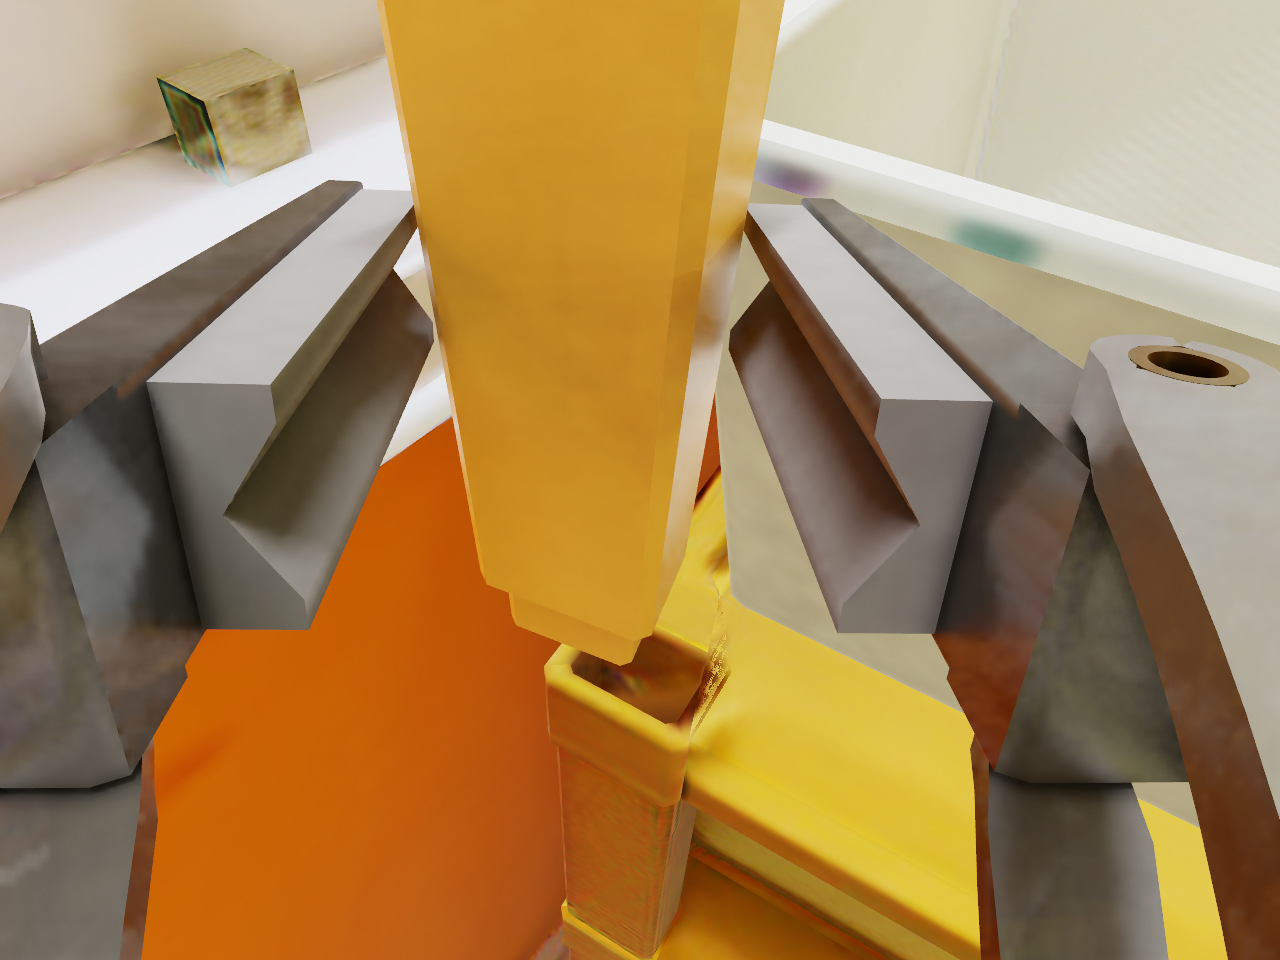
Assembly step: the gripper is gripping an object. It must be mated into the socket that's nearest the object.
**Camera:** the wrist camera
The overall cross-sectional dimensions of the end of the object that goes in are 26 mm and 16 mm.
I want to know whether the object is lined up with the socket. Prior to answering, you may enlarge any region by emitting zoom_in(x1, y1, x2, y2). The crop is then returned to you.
zoom_in(310, 230, 950, 870)
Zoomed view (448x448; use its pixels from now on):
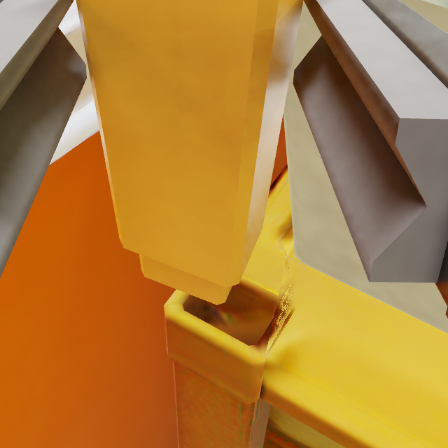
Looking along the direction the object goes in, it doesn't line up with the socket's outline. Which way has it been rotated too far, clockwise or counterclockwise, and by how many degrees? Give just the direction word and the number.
counterclockwise 9
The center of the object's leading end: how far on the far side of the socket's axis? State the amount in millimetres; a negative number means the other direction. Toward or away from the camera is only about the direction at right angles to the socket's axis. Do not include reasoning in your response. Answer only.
-1
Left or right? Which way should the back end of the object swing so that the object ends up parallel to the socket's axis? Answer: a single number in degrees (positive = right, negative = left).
-1
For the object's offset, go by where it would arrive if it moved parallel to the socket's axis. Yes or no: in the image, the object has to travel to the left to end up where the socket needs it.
No
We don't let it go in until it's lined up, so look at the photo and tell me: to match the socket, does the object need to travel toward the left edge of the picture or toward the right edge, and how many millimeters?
Toward the right edge, 12 mm
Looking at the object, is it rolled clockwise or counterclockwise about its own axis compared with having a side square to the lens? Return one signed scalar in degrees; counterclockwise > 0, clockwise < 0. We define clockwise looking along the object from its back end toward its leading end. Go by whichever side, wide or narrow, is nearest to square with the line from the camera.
-23
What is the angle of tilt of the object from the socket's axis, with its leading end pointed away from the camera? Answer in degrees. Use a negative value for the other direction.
+8
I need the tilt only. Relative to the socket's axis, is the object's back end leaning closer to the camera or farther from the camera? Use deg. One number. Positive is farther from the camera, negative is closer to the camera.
-8
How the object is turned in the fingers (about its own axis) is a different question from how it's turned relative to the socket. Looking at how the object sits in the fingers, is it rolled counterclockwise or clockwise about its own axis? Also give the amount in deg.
Clockwise, 23°
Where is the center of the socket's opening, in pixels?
(229, 307)
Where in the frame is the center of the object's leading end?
(191, 267)
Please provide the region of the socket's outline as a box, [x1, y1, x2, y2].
[178, 269, 280, 349]
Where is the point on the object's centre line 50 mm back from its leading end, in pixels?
(191, 165)
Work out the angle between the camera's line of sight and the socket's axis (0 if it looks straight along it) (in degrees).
32°
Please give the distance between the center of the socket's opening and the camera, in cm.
20.5 cm
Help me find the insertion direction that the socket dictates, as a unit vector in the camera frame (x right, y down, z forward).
[-0.04, 0.69, 0.72]
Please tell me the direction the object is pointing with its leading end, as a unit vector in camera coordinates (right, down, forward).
[-0.05, 0.58, 0.81]
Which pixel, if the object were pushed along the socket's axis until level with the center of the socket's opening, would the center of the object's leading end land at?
(191, 307)
